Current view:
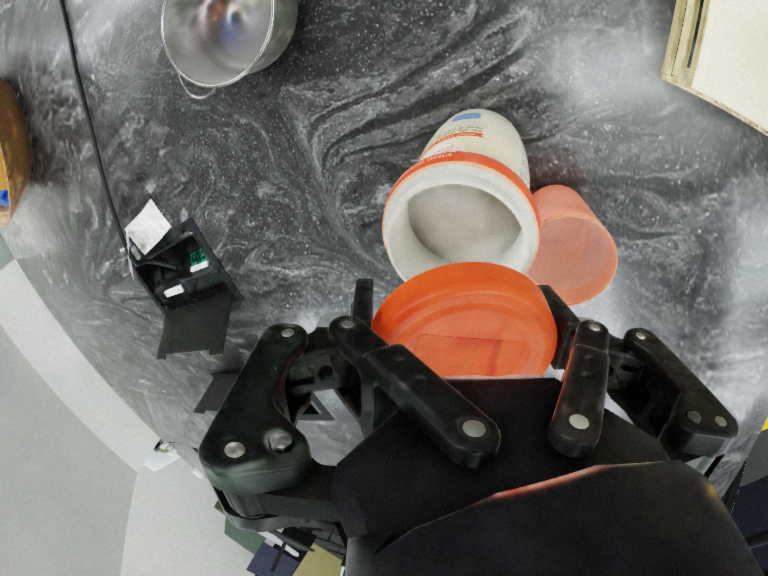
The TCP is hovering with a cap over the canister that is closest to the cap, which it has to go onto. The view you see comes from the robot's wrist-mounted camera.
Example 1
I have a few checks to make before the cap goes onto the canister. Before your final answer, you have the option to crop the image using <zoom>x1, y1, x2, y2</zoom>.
<zoom>250, 60, 650, 460</zoom>
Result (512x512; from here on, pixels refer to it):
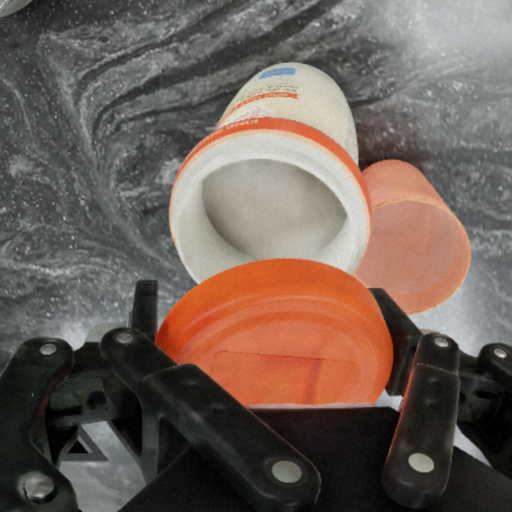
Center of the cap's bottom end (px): (271, 356)
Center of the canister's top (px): (263, 242)
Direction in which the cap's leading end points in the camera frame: [0.01, -0.60, 0.80]
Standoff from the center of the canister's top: 31.8 mm
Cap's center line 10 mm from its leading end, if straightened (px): (266, 379)
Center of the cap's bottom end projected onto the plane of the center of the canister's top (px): (281, 297)

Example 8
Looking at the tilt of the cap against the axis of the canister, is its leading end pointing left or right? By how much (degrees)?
Left, 16 deg

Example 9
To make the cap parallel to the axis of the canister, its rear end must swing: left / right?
Left

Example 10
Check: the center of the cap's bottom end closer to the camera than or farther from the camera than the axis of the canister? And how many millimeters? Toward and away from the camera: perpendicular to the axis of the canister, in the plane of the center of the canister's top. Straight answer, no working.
Farther, 21.1 mm

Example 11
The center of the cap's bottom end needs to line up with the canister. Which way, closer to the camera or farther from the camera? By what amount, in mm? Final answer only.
Closer, 21.1 mm

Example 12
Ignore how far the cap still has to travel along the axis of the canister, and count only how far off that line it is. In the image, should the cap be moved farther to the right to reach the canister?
No

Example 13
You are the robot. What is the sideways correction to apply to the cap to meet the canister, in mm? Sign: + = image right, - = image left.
-10.2 mm
